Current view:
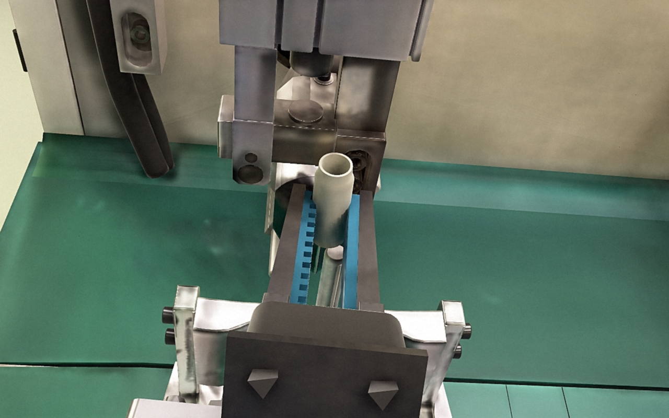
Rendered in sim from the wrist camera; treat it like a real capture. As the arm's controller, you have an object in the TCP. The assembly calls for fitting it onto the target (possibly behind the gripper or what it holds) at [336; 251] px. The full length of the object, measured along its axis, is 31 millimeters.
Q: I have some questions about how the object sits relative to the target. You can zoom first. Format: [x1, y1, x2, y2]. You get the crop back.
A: [260, 150, 380, 270]
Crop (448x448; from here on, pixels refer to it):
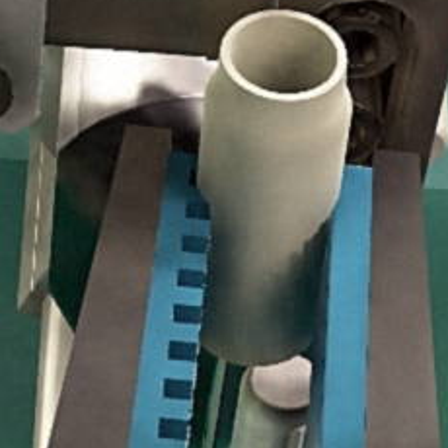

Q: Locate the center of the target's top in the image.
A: (286, 380)

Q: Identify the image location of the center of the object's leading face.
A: (252, 317)

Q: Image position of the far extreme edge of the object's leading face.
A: (261, 266)

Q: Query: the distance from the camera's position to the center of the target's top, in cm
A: 20.8 cm

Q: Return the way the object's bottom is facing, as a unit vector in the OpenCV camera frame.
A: [-0.08, 0.65, 0.75]

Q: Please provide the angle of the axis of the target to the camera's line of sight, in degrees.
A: 39 deg

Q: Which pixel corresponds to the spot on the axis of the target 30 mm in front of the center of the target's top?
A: (333, 128)

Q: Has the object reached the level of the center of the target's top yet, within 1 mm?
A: no

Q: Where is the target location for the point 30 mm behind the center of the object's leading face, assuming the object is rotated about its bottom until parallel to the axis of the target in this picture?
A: (296, 53)

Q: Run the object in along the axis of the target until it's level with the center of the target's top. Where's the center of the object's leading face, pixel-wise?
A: (245, 359)

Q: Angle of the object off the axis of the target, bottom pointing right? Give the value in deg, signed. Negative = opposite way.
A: 2

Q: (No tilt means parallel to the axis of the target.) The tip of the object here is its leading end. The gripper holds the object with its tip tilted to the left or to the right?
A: The tip is tilted to the right.

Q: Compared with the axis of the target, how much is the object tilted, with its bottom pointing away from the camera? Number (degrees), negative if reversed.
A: 2

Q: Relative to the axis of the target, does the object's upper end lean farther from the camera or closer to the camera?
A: closer

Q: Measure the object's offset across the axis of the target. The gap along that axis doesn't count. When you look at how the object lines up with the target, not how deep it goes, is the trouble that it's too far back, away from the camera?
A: Yes

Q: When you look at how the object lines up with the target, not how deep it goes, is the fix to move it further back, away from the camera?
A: No

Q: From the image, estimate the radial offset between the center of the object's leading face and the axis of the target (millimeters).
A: 3.9 mm
